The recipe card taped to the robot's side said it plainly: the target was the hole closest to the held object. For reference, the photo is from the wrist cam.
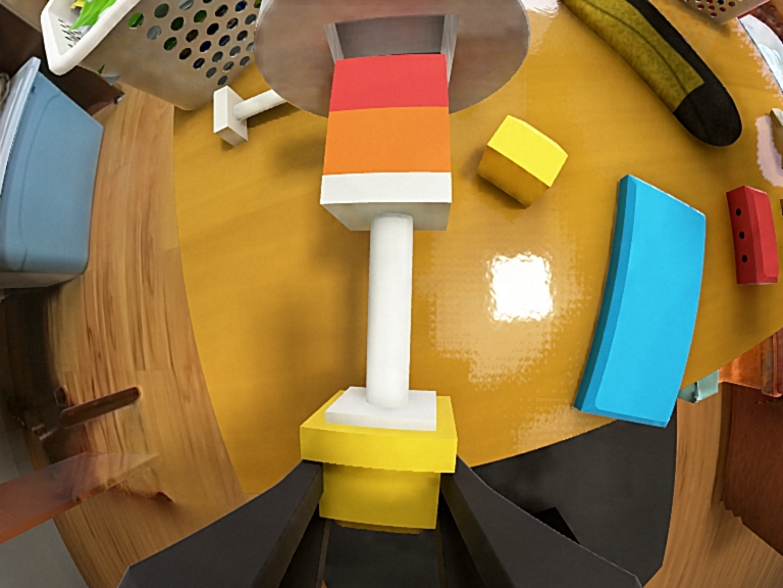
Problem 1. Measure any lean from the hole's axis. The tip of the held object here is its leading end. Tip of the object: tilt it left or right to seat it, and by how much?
Left by 6°
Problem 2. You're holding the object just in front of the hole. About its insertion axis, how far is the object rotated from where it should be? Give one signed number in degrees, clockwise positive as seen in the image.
-4°
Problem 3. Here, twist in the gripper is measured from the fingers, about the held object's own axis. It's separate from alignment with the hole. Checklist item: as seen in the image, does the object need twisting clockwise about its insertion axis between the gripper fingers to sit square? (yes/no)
Yes
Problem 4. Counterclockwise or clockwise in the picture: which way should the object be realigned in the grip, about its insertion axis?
clockwise
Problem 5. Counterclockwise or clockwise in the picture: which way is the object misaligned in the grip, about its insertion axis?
counterclockwise
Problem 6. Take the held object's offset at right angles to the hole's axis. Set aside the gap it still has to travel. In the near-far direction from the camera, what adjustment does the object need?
Move it nearer the camera.
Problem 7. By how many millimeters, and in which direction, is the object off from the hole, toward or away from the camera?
8.2 mm away from the camera
